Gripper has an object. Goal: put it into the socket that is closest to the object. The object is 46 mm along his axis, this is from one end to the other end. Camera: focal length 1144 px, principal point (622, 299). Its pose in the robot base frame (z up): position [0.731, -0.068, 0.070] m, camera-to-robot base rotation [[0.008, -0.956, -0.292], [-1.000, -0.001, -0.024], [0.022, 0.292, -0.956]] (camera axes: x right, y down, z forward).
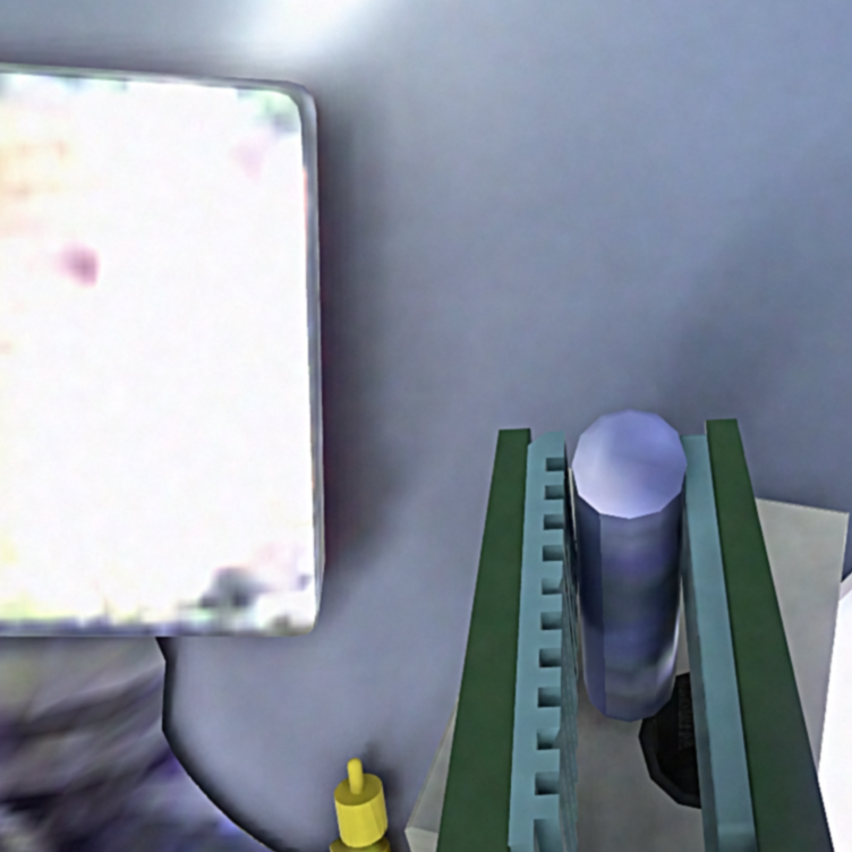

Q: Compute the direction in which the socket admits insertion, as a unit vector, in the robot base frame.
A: [-0.93, -0.05, -0.37]
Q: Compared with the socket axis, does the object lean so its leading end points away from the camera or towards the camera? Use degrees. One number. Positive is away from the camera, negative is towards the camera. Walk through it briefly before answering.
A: Leading end at (630, 680)
30 mm back along its center line: (627, 543)
If it were straight, that would be at (622, 534)
The difference has a component of 9.6 px towards the camera
At about 6.86 px/mm, that's 9.6 / 6.86 = 1.4 mm
Its rear end leans asin(1.4 / 30) = 3° that way, so its leading end points away from the camera
So: 3
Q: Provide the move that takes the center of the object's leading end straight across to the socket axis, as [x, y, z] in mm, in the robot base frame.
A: [0.5, -10.9, 0.2]
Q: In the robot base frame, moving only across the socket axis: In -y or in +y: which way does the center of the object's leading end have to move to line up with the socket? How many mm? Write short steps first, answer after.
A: Move right ≈ 10.9 mm, along [0.03, -1.00, 0.06]
Move away from the camera ≈ 0.5 mm, along [0.38, -0.04, -0.93]
y: 10.9 × -1.0 + 0.5 × -0.04 = -10.9 mm
So: -y, 10.9 mm
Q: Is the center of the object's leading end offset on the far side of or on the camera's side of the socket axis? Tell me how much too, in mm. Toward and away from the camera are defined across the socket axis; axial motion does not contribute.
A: Camera's side, 0.5 mm
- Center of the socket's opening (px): (710, 736)
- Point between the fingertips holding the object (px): (621, 501)
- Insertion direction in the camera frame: [0.03, 0.78, 0.63]
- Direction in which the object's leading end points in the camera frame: [0.01, 0.75, 0.67]
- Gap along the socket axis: 14.4 mm
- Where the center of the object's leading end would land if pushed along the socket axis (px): (632, 738)
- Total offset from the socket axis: 10.9 mm
